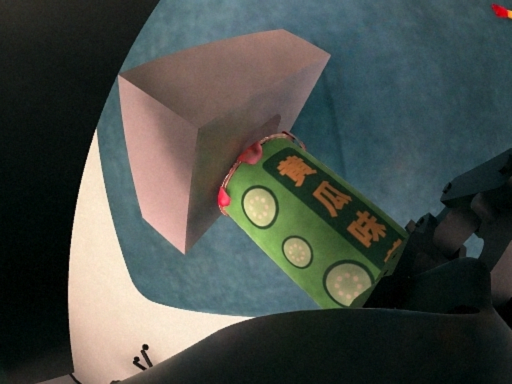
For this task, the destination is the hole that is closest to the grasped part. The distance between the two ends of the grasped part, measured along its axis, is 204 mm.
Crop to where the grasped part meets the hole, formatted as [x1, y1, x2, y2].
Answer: [110, 70, 400, 360]
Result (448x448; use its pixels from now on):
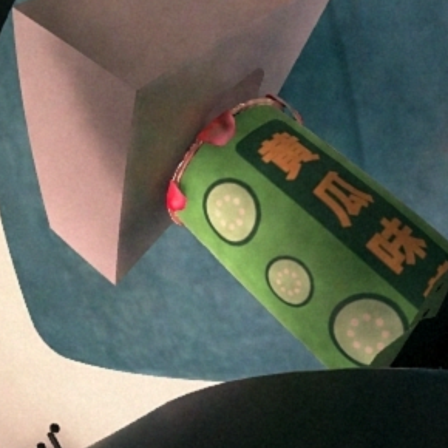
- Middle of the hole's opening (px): [218, 135]
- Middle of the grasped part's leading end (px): [231, 163]
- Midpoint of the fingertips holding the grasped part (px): [420, 320]
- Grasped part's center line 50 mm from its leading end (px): [318, 239]
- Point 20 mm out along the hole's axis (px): [254, 161]
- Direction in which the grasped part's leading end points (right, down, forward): [-0.66, -0.61, 0.43]
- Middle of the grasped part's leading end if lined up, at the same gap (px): [241, 152]
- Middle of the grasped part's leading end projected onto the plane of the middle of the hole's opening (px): [207, 146]

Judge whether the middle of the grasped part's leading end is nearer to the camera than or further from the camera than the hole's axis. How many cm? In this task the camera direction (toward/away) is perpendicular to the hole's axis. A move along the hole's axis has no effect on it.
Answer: Can't tell exactly from this view: somewhere between 0.90 cm nearer and 0.60 cm further. I'd look again from closer, or from another side.

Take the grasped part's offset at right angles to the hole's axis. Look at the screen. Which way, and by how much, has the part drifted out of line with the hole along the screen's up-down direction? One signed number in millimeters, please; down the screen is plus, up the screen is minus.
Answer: +6.7 mm

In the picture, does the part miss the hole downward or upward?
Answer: It misses downward in the picture.

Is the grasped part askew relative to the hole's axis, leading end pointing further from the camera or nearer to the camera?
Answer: Further

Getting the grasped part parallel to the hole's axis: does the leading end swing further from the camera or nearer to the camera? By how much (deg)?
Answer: Nearer, 20°

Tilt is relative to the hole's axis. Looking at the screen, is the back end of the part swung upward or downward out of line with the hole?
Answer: downward

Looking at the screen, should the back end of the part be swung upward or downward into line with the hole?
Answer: upward
